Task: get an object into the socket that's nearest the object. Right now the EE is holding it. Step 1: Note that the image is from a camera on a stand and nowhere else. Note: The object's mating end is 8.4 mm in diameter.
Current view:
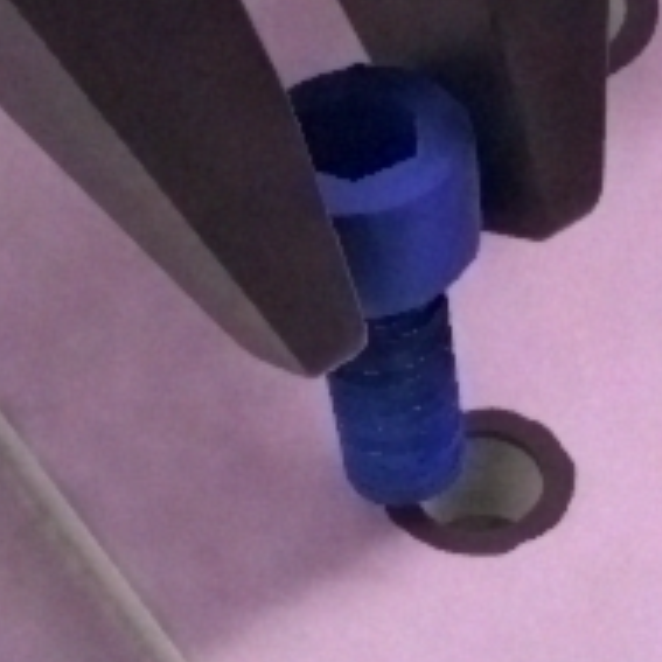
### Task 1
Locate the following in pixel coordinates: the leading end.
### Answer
(405, 464)

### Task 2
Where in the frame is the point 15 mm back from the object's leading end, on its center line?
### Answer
(386, 304)

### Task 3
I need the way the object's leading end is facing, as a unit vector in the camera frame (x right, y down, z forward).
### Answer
[0.16, 0.58, 0.80]

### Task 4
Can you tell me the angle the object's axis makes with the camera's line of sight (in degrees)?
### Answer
41

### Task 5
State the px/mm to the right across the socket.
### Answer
14.8

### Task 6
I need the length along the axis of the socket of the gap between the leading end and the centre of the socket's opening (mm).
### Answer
1.0

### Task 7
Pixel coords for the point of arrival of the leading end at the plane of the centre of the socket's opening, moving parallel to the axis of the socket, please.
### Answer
(406, 473)

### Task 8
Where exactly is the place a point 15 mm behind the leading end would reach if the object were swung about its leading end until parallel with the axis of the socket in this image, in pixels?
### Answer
(393, 312)

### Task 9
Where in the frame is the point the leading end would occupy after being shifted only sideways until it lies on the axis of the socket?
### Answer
(477, 470)

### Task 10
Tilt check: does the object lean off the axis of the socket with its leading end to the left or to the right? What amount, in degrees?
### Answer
2° right

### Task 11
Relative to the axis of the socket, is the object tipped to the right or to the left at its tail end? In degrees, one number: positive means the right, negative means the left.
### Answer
-2

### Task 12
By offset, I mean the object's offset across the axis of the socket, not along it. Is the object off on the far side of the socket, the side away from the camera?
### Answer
Yes

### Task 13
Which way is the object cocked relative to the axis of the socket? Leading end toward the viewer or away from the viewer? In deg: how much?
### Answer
3° toward

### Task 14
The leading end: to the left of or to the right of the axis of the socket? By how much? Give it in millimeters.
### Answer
4.9 mm left

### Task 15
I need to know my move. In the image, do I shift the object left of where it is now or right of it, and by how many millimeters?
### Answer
Right of it, 4.9 mm
